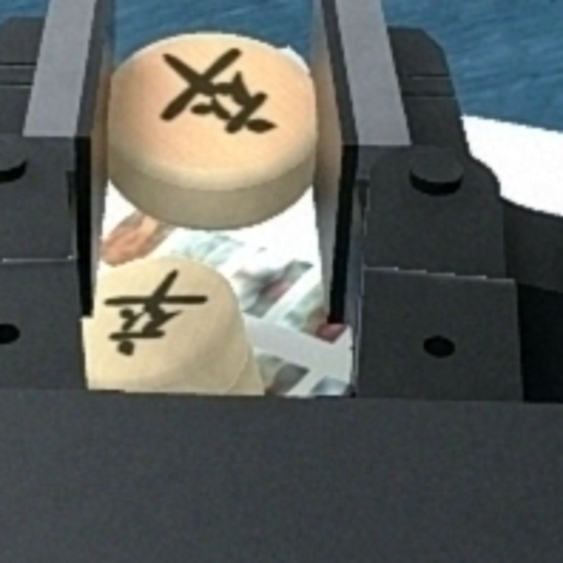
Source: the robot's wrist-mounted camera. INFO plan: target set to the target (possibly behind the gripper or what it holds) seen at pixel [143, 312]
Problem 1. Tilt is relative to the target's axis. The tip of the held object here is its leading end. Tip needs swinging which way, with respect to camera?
Toward the camera.
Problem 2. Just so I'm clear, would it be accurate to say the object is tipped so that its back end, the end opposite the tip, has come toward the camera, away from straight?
Yes
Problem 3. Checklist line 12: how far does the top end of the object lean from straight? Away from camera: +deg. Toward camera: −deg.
-10.7°
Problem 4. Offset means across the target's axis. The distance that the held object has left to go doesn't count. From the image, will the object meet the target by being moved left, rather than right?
Yes
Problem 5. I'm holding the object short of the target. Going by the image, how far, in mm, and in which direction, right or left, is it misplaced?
13.6 mm, right
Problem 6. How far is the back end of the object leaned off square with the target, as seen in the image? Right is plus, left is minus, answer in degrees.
12.7°
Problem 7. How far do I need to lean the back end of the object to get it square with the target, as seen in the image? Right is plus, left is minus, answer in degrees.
-12.7°
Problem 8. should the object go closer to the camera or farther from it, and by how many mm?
farther from the camera, 15.7 mm
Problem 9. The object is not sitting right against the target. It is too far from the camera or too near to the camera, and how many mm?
Too near to the camera, by 15.7 mm.
